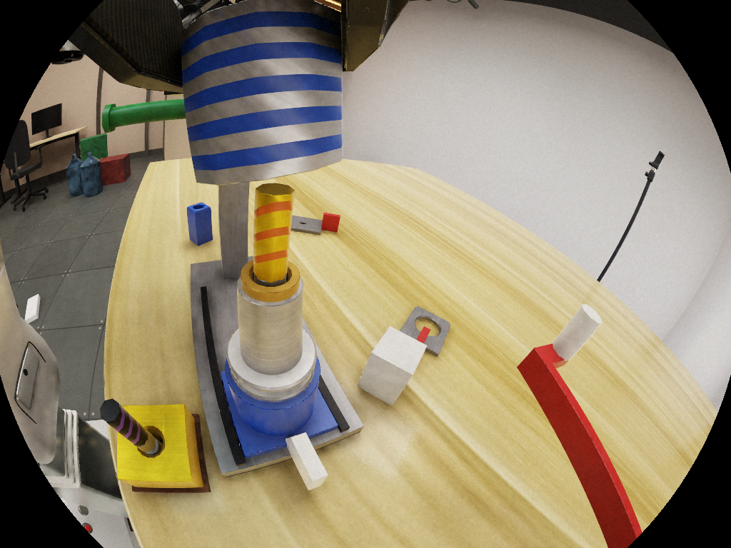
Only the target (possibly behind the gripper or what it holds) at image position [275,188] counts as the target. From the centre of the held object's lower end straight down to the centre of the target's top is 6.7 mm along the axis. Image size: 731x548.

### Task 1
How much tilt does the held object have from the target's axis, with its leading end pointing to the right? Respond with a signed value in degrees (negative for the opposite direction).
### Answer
12
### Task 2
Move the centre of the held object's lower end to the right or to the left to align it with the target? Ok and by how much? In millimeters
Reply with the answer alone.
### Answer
Right, 3 mm
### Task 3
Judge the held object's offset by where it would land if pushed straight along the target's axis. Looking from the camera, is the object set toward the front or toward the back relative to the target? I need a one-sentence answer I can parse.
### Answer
It is set toward the back.
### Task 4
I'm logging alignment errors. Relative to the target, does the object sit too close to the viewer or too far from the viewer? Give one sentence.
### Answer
It sits too far from the viewer.
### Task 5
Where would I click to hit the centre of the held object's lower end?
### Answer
x=269, y=162
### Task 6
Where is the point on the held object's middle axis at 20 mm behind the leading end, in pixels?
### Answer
x=264, y=99
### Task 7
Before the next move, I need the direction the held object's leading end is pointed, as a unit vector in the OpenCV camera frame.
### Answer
[-0.01, 0.81, 0.59]
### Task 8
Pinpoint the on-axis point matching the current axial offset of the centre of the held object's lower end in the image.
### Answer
x=277, y=167
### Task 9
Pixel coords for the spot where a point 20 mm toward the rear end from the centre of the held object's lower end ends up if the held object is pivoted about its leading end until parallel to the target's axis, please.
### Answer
x=278, y=99
